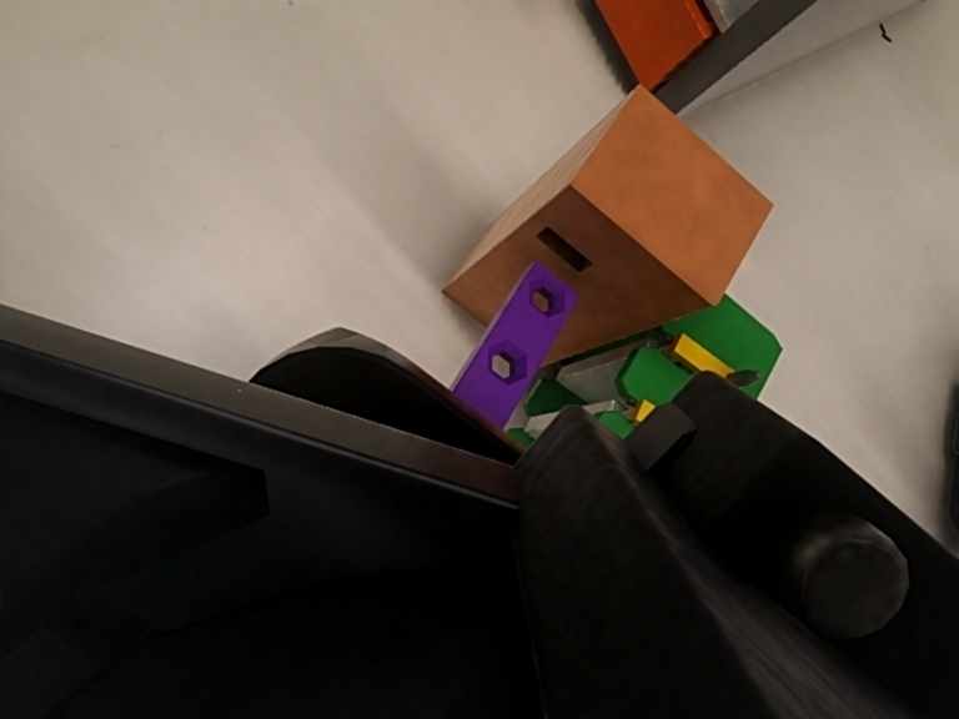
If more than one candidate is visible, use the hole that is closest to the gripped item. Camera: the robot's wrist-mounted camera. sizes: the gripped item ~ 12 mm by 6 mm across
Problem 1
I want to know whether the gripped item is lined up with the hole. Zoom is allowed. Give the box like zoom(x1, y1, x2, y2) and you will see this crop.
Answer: zoom(370, 160, 680, 470)
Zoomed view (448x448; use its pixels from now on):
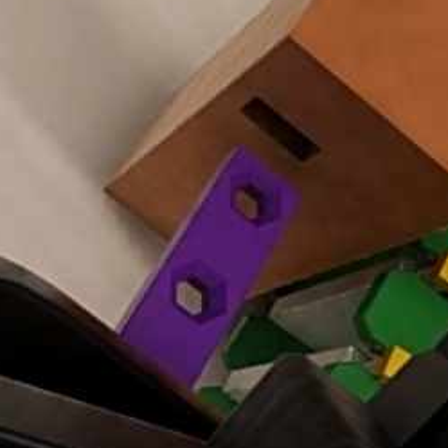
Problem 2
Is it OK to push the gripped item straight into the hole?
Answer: Not yet. Swing the gripped item's back end 2° to the left and 10° further from the camera, pivoting on its leading end. Move the gripped item 0.0017 m to the left and 0.0019 m nearer to the camera. Then guide it straight in.
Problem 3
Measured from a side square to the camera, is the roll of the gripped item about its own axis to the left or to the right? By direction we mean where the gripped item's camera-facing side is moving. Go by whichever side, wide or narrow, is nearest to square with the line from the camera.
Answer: Right
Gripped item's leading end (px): [262, 177]
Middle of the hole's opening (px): [280, 130]
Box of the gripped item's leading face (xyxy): [221, 144, 304, 210]
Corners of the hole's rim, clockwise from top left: [238, 109], [256, 95], [322, 150], [302, 162]
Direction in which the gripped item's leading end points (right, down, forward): [0.47, -0.75, 0.47]
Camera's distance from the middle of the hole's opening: 16.1 cm
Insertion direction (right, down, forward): [0.53, -0.78, 0.32]
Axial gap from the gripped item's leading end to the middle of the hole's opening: 0.0072 m
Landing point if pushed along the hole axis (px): [286, 141]
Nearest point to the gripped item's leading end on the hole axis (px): [255, 166]
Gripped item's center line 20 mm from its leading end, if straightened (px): [190, 284]
